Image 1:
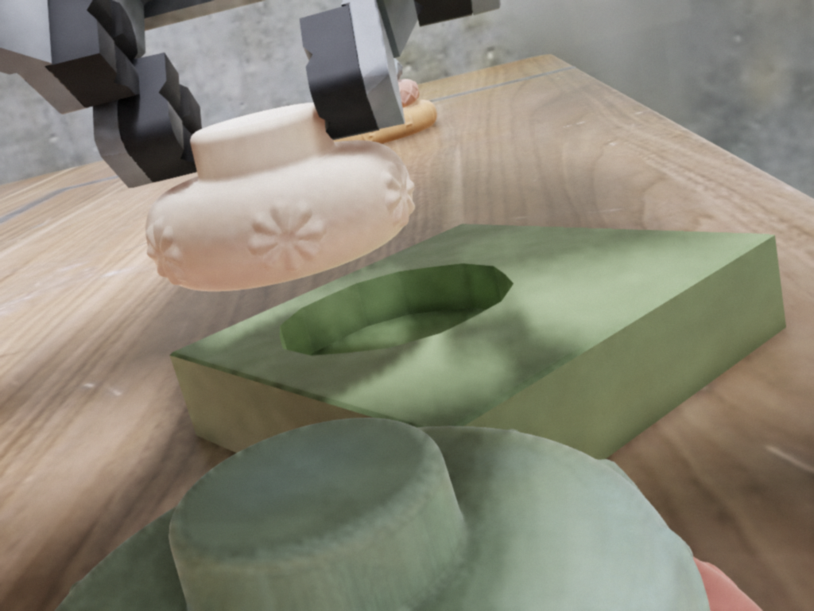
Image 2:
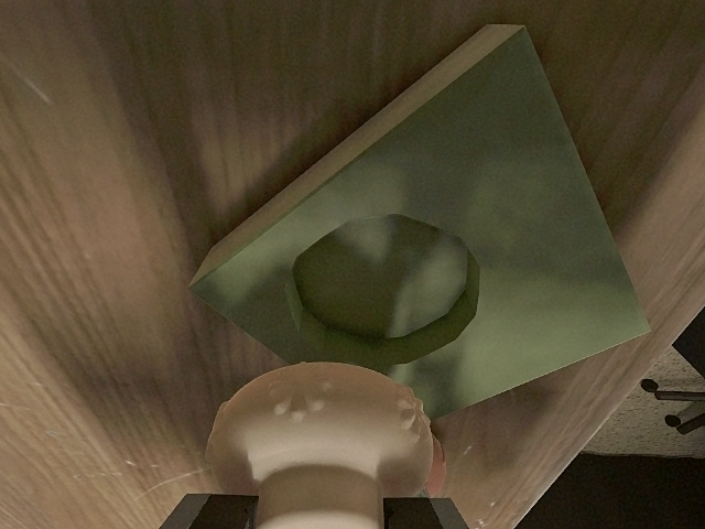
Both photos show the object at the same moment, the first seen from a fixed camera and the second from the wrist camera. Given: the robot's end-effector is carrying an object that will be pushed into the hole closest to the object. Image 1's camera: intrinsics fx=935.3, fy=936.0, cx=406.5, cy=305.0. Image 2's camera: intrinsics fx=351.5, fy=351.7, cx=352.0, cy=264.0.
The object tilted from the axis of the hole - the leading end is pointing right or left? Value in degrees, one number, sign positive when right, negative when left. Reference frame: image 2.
-1

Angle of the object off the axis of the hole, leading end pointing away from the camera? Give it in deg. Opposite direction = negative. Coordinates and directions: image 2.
-1

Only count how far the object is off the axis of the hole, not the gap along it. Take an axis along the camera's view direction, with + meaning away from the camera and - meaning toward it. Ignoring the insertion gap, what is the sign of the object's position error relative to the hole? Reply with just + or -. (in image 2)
+

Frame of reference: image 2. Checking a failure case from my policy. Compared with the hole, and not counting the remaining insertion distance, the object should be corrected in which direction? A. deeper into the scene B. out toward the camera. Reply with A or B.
B
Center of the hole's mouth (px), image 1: [393, 305]
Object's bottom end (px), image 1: [292, 253]
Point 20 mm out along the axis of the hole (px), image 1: [371, 219]
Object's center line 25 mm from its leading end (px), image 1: [258, 128]
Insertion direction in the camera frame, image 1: [0.23, 0.93, 0.29]
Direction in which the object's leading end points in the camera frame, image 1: [0.22, 0.93, 0.31]
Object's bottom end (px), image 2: [325, 415]
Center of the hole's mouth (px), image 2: [383, 302]
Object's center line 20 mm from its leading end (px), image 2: [321, 503]
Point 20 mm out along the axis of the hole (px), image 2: [390, 359]
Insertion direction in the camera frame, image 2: [-0.01, -0.57, 0.82]
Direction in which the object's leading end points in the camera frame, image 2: [-0.02, -0.58, 0.82]
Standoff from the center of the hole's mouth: 21.3 mm
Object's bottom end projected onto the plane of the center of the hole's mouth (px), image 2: [329, 352]
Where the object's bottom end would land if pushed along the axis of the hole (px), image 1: [320, 352]
